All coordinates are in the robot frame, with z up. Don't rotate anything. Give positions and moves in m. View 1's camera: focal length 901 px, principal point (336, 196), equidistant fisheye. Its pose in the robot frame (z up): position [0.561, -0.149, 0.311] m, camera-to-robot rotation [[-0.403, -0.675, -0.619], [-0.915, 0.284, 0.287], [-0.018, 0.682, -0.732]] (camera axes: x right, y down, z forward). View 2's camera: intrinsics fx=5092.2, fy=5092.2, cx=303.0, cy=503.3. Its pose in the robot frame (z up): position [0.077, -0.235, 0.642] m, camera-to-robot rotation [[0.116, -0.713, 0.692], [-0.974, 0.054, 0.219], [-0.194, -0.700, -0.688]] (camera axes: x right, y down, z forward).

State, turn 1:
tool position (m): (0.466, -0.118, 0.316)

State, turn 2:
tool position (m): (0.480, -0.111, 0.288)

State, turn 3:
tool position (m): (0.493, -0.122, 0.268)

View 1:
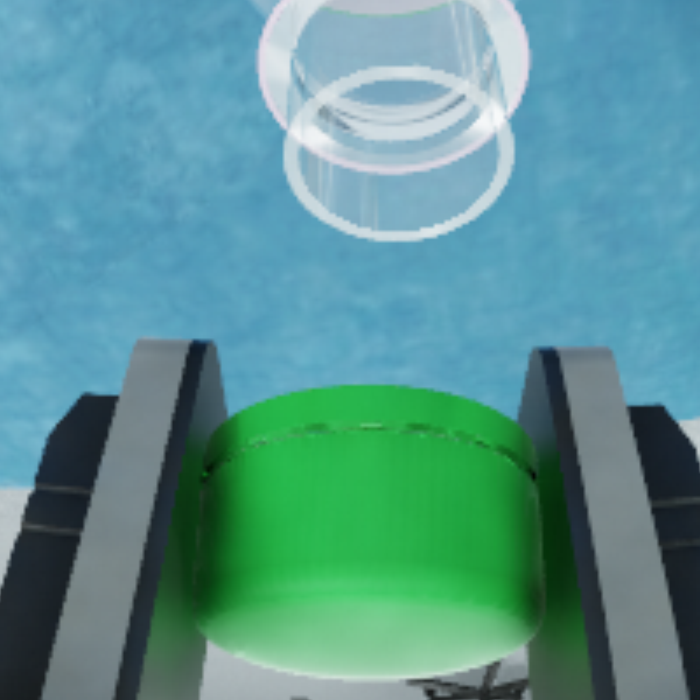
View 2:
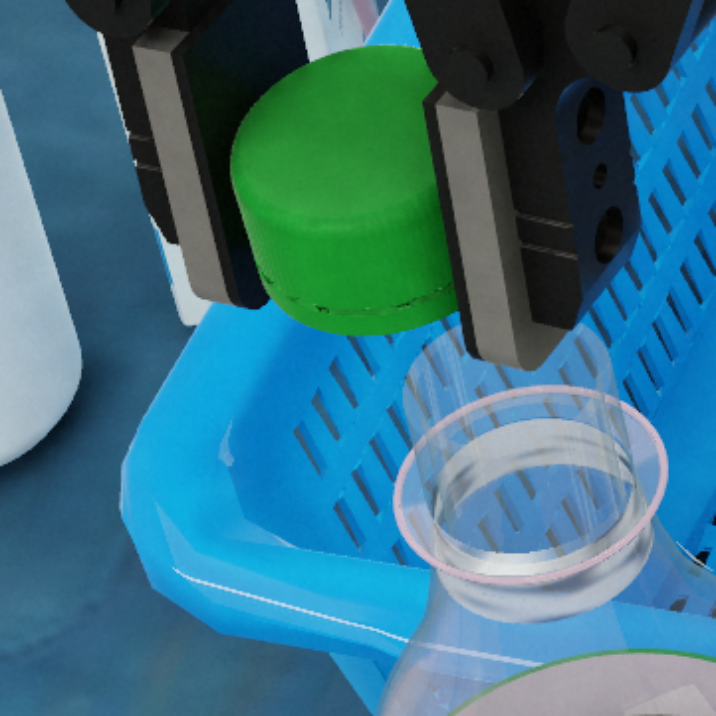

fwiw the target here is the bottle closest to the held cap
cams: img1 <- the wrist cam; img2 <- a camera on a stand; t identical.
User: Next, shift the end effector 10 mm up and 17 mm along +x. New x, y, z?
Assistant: (0.510, -0.122, 0.278)

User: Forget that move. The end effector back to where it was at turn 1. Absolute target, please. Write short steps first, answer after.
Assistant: Now at (0.493, -0.122, 0.268)
Move by (-0.027, 0.004, 0.048)
x: 0.493 - 0.027 = 0.466
y: -0.122 + 0.004 = -0.118
z: 0.268 + 0.048 = 0.316
So: (0.466, -0.118, 0.316)
